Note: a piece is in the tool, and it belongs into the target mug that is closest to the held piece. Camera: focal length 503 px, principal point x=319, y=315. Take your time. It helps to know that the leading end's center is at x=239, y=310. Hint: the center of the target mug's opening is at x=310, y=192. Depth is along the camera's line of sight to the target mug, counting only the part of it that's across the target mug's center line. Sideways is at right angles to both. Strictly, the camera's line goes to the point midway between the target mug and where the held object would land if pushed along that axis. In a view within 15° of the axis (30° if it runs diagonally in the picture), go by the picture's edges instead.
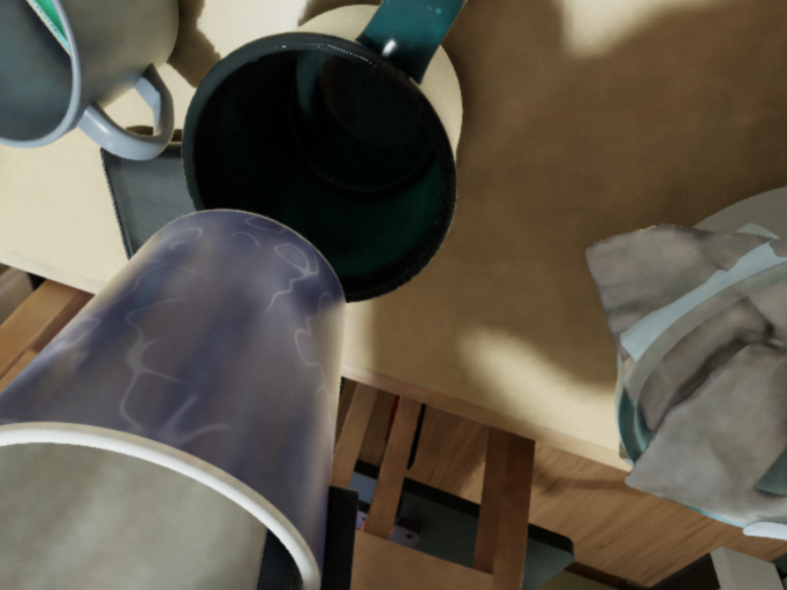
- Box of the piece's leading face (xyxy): [134, 208, 347, 391]
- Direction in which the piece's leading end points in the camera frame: [0.12, -0.55, 0.82]
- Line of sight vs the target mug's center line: 31.0°
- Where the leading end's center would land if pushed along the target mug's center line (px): x=279, y=249
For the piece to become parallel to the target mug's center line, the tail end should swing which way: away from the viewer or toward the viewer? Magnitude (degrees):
Away, 10.0°
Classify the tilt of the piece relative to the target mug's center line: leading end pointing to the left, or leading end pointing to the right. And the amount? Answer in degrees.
Left, 5.1°
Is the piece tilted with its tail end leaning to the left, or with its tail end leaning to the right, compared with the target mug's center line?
Right
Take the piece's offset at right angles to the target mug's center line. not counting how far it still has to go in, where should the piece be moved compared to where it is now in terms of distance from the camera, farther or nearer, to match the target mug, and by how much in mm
nearer, 30 mm
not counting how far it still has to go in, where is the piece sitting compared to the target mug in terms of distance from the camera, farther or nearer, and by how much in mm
farther, 30 mm
